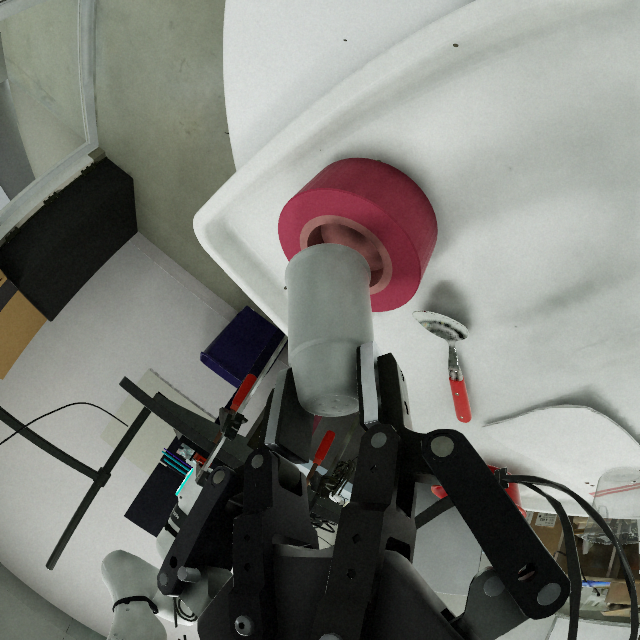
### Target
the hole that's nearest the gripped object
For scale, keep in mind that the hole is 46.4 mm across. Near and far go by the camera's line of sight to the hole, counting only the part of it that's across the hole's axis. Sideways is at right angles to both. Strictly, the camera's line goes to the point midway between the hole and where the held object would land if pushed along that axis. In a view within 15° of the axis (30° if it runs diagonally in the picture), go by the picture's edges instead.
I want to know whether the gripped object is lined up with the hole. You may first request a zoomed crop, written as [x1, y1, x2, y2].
[160, 170, 480, 490]
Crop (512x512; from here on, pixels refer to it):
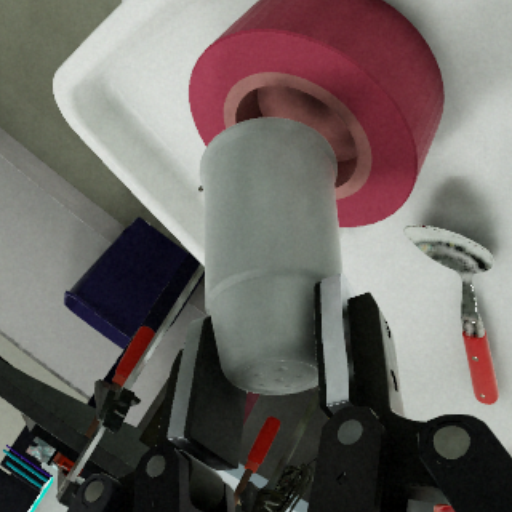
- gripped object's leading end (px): (268, 170)
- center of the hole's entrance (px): (294, 141)
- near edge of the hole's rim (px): (322, 101)
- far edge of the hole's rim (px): (271, 174)
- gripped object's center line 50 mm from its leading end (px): (275, 300)
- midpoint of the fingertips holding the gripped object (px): (276, 313)
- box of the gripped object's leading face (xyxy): [199, 116, 336, 215]
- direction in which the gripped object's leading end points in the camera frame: [-0.02, -0.78, 0.63]
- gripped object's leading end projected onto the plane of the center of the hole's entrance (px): (289, 140)

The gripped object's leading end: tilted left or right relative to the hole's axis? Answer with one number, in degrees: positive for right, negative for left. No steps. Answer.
-25.1

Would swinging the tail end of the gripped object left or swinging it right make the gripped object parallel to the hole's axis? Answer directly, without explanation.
left

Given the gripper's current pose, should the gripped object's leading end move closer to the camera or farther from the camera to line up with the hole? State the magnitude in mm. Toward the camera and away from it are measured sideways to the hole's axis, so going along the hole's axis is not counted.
closer, 1.2 mm

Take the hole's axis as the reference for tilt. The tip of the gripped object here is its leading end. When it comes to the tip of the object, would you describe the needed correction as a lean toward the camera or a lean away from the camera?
Toward

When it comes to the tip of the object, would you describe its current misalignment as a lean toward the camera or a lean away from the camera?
Away
